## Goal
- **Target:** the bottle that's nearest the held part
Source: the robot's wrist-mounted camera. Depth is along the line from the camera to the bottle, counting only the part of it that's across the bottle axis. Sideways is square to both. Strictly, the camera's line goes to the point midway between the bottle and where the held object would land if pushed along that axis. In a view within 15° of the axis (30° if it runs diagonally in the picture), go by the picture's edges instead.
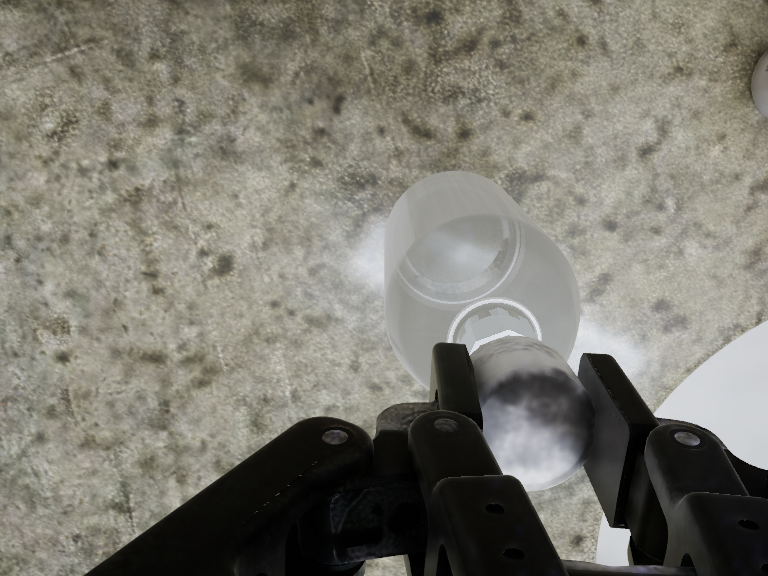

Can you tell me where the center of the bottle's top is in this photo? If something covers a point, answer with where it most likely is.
(505, 371)

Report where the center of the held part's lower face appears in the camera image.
(514, 394)

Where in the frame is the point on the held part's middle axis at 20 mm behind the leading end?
(529, 428)

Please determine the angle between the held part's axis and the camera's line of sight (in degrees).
23 deg

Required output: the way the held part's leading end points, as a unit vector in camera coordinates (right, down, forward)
[0.01, -0.22, 0.97]

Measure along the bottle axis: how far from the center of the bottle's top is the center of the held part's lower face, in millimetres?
19.9 mm

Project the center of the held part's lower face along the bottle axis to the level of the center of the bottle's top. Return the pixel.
(502, 362)

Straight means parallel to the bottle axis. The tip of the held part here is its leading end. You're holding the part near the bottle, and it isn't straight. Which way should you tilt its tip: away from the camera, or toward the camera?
toward

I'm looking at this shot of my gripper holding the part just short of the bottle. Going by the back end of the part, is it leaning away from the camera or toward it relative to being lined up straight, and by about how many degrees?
Toward the camera, 3°

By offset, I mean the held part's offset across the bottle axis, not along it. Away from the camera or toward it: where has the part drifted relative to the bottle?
Toward it

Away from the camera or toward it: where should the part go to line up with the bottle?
Away from it
